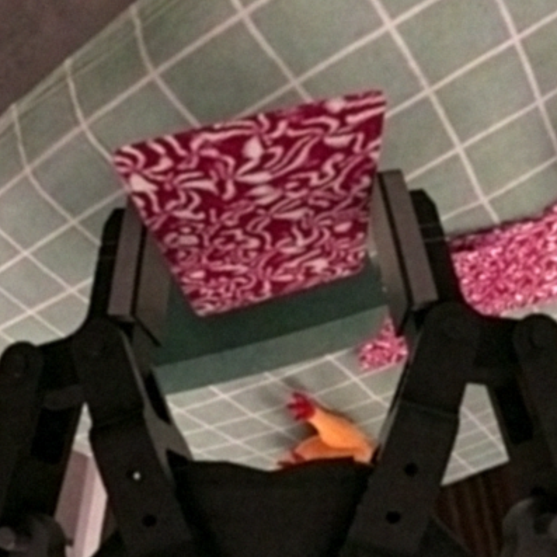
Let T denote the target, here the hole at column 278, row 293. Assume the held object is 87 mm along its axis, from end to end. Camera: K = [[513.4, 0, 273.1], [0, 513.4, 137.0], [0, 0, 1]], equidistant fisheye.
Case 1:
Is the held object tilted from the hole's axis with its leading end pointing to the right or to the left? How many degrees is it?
right, 1°

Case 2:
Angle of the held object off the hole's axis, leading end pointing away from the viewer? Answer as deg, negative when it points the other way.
1

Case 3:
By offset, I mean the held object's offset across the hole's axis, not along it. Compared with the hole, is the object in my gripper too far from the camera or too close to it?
It's too close to the camera.

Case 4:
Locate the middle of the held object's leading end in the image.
(281, 294)

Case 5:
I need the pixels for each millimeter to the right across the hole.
2.5

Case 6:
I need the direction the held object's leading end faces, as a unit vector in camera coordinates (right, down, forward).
[0.08, 0.64, 0.76]

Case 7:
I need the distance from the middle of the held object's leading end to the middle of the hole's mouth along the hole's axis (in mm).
35 mm

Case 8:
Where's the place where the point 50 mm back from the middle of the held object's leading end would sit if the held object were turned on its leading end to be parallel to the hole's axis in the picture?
(269, 212)

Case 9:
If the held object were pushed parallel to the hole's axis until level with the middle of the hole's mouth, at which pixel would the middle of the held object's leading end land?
(286, 330)
